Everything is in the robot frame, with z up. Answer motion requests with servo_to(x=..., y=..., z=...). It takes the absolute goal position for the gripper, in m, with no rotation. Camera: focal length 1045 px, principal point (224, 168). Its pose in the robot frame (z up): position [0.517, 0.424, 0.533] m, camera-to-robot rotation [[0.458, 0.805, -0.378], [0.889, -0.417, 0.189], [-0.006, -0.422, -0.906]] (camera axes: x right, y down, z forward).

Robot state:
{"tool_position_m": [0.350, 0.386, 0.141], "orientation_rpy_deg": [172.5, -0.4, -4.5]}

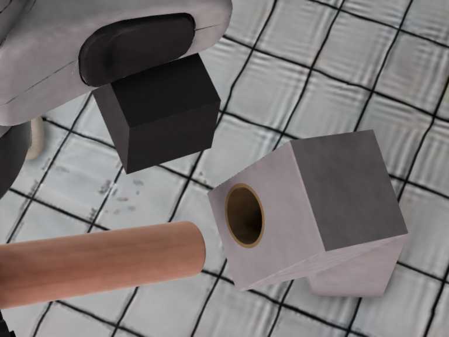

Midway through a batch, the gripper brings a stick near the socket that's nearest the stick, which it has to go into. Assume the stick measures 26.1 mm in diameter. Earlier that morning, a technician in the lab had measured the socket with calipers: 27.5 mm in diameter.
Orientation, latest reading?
[172.5, -0.4, -4.5]

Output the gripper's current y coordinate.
0.386

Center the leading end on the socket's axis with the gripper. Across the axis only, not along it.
servo_to(x=0.342, y=0.390, z=0.148)

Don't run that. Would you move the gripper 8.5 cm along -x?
servo_to(x=0.265, y=0.386, z=0.141)
